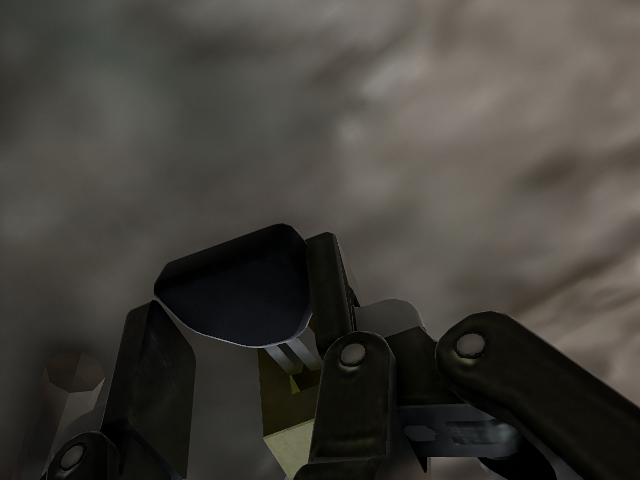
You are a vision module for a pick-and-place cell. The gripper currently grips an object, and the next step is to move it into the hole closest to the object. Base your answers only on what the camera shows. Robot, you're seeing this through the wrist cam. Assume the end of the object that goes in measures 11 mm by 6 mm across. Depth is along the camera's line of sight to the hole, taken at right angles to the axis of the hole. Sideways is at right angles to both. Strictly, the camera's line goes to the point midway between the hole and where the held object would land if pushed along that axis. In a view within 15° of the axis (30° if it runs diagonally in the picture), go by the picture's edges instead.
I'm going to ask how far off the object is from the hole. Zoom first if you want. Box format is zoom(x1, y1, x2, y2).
zoom(210, 230, 390, 410)
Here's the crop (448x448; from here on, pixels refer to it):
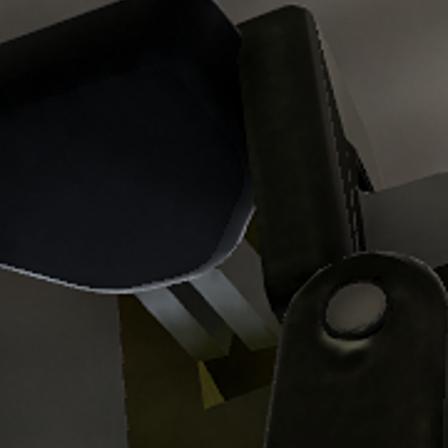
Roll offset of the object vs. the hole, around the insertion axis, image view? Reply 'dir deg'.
cw 22.0
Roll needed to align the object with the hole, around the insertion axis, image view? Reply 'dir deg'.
ccw 22.0
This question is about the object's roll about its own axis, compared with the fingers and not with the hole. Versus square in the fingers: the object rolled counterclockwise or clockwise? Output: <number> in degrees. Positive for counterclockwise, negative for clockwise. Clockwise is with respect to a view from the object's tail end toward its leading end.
-19.4
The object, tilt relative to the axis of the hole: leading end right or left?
Right
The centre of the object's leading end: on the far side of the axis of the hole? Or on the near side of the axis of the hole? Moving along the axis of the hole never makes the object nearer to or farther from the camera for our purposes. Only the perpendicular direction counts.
Far side
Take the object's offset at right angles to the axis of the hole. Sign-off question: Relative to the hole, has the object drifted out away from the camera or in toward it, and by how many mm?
Out away from the camera, 1.9 mm
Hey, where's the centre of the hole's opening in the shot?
(259,356)
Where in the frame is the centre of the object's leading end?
(245,329)
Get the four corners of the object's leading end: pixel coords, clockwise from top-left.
(209,316), (293,297), (283,344), (196,361)
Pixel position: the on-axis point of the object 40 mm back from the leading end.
(21,74)
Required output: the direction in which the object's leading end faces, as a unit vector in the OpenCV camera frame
[0.51, 0.70, 0.50]
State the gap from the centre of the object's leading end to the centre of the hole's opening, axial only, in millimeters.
2.6 mm
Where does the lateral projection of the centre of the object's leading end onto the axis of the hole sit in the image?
(251,340)
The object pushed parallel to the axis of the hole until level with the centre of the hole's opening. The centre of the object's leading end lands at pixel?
(253,346)
